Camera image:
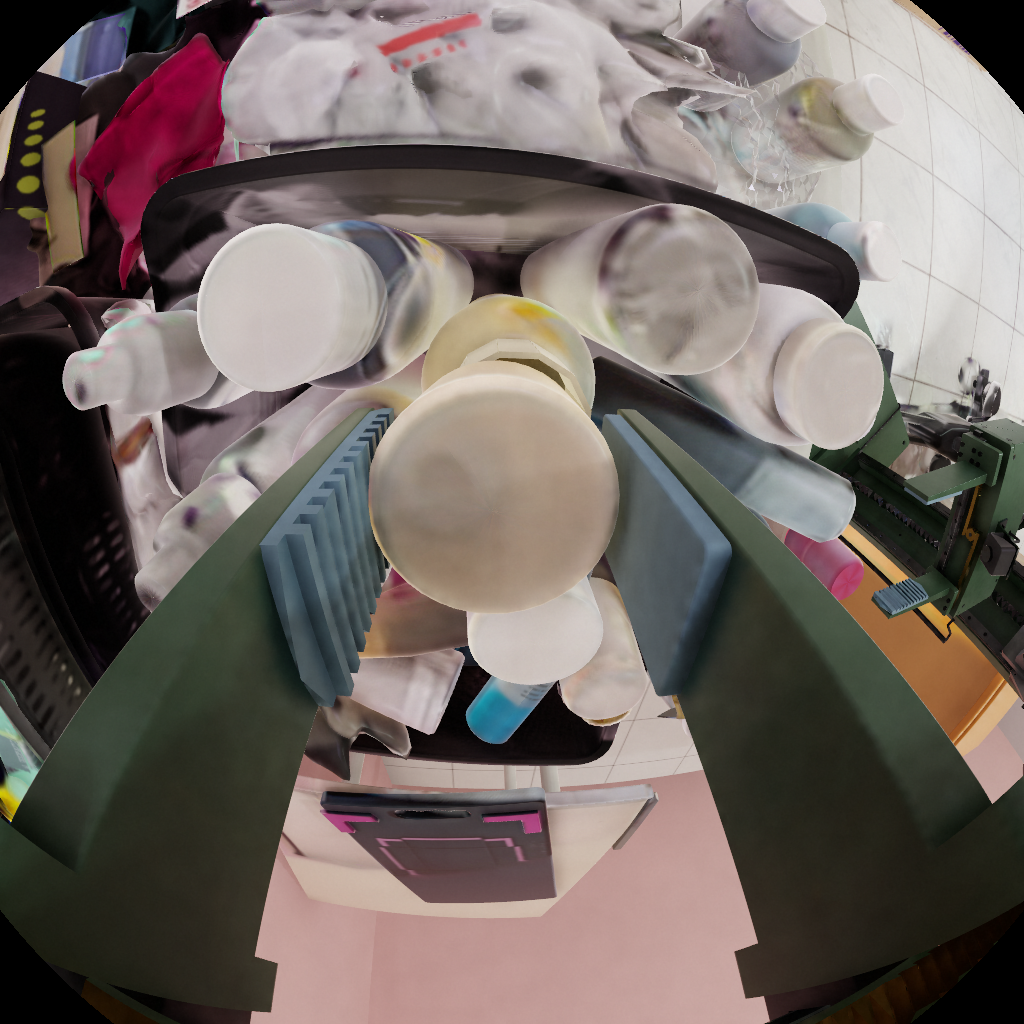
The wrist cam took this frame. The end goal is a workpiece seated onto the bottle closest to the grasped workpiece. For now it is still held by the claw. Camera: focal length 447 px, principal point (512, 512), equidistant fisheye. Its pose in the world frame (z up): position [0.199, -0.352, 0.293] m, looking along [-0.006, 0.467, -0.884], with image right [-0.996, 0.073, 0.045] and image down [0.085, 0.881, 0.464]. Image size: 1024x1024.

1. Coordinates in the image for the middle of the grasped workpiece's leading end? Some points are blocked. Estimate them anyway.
(495, 453)
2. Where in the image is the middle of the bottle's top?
(515, 426)
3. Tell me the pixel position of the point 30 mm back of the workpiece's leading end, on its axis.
(496, 505)
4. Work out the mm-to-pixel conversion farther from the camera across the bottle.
4.3
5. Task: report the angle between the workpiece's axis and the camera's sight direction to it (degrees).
15°
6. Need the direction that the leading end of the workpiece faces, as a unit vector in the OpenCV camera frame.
[-0.04, -0.39, 0.92]
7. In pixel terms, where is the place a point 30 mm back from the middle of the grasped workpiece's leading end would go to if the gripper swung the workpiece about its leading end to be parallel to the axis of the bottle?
(497, 521)
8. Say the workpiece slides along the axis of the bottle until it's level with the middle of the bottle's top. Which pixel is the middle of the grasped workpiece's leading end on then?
(495, 446)
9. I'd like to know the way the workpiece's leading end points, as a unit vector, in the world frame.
[0.00, 0.09, -1.00]
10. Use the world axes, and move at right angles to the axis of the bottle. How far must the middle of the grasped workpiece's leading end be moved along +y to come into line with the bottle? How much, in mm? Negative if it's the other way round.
-4.2
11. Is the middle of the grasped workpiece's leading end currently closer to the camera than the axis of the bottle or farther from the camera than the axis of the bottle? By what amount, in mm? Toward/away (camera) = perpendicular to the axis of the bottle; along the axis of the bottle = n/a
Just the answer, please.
Farther, 4.1 mm
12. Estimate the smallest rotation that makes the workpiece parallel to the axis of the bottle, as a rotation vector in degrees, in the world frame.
[-5, 0, 0]
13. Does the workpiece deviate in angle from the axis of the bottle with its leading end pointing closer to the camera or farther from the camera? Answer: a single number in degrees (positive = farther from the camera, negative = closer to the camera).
5
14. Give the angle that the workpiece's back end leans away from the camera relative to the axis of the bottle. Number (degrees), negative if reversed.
-5
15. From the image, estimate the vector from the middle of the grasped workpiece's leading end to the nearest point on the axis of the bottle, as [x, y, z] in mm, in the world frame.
[-4.9, -4.2, 0.0]
